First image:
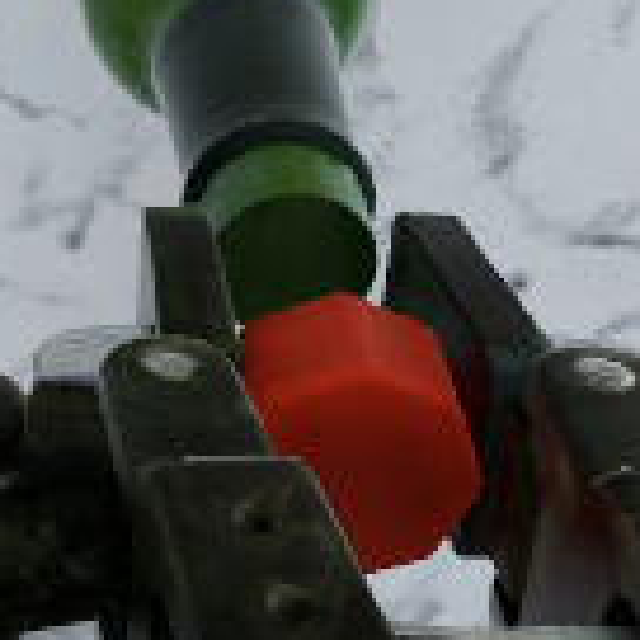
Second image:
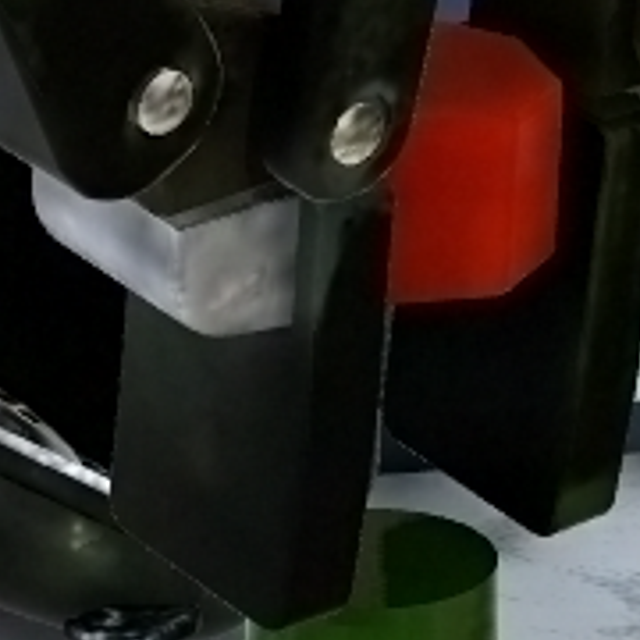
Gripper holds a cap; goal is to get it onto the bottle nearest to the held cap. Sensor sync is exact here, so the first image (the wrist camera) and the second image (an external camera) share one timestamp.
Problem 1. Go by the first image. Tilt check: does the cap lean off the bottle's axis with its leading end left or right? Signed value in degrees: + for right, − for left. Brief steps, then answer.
Leading end at (326, 399)
10 mm back along its center line: (345, 457)
If it were straight, that would be at (343, 465)
The difference has a component of 3.7 px right
At about 10.88 px/mm, that's 3.7 / 10.88 = 0.3 mm
Its back end leans asin(0.3 / 10) = 2° that way, so its leading end points left
Final answer: -2
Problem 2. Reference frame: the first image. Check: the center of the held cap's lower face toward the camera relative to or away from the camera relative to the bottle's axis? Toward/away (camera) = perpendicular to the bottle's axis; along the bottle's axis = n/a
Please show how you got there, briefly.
The first image: leading end at (326, 399), bottle at (291, 267)
The second image: leading end at (393, 240), bottle at (372, 556)
Let g be the gap along the axis, d the offset away from the first image's camera, and s the offset to the right in the first image
s ≈ 0.3 mm
In the first image it looks 13.6 mm out along the axis: 0.57 g + 0.82 d = 13.6
In the second image it looks 24.3 mm out along the axis: 0.92 g + 0.2 d - 0.34 s = 24.3
Solving: g = 27.0 mm, d = -2.2 mm
Final answer: Toward
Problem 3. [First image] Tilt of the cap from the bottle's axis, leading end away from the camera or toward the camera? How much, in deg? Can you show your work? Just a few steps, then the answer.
If it were straight, the cap would be seen about 40° from end-on
It's seen about 34° from end-on
Its back end leans 40 - 34 = 6° toward the camera, so its leading end points away from the camera
Final answer: Away, 6°
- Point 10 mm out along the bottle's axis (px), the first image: (304, 317)
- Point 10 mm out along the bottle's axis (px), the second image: (372, 439)
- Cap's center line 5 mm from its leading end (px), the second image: (397, 180)
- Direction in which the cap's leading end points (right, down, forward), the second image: [-0.07, 0.91, 0.41]
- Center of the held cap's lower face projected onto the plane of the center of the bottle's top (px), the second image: (393, 563)
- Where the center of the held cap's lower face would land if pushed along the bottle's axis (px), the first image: (290, 252)
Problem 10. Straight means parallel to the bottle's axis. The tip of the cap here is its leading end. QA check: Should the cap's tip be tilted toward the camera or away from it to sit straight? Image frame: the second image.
The tip should be tilted 4° toward the camera.
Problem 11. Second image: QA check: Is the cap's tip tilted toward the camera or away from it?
The tip is tilted 4° away from the camera.
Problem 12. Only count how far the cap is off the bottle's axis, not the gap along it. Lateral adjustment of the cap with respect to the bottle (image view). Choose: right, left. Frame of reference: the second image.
Left
